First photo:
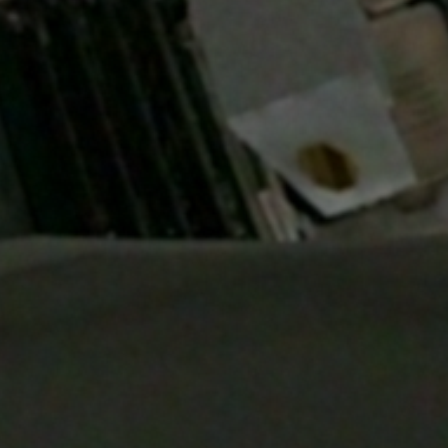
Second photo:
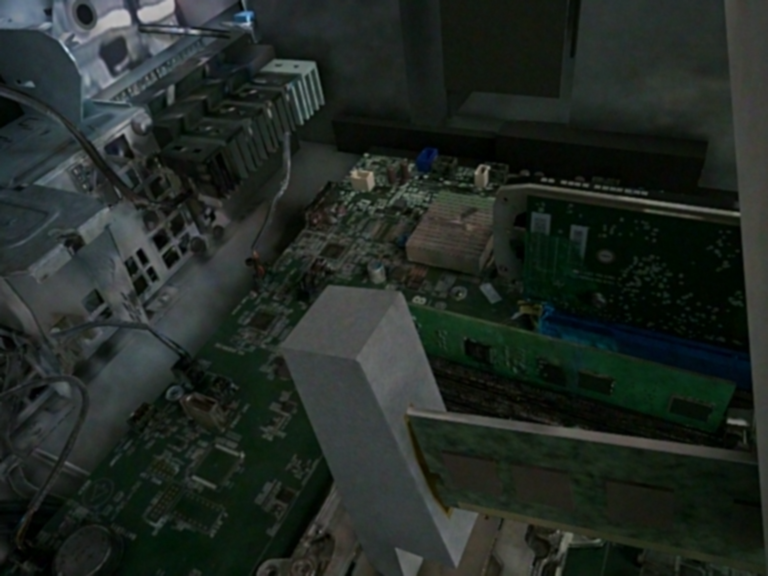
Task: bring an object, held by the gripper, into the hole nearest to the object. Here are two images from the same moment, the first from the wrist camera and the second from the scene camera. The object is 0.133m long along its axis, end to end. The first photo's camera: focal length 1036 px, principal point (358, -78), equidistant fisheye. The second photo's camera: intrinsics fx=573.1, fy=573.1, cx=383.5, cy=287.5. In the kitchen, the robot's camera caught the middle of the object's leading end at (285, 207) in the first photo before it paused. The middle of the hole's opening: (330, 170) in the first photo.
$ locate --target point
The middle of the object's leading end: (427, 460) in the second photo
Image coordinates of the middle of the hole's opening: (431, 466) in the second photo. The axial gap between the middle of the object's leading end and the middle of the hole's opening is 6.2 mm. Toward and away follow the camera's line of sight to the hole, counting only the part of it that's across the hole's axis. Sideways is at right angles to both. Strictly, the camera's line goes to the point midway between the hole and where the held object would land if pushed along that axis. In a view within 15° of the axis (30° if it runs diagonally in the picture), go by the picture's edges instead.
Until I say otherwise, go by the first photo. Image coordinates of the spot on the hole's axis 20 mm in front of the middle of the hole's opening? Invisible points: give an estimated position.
(373, 288)

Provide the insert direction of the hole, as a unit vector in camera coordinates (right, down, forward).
[-0.33, -0.84, 0.43]

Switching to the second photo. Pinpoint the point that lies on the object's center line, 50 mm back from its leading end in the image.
(718, 512)

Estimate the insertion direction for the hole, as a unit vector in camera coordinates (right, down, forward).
[-0.84, -0.07, 0.53]

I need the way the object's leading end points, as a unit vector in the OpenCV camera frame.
[-0.89, -0.03, 0.46]

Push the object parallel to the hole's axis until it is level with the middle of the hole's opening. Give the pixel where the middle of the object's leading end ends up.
(401, 453)

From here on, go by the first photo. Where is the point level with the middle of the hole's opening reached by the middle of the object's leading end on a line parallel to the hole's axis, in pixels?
(272, 168)

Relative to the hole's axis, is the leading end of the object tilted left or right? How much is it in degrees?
left, 6°

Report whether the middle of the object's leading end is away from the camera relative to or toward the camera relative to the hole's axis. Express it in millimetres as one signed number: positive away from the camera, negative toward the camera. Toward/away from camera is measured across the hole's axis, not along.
-13.5

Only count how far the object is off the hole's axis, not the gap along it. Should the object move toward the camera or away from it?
away

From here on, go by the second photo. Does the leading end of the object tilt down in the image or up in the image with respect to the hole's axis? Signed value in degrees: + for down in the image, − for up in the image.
4

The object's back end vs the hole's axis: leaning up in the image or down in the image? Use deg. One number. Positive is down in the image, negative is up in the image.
-4

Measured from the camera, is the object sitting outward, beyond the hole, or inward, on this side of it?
Inward

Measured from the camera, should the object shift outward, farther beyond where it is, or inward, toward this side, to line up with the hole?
Outward
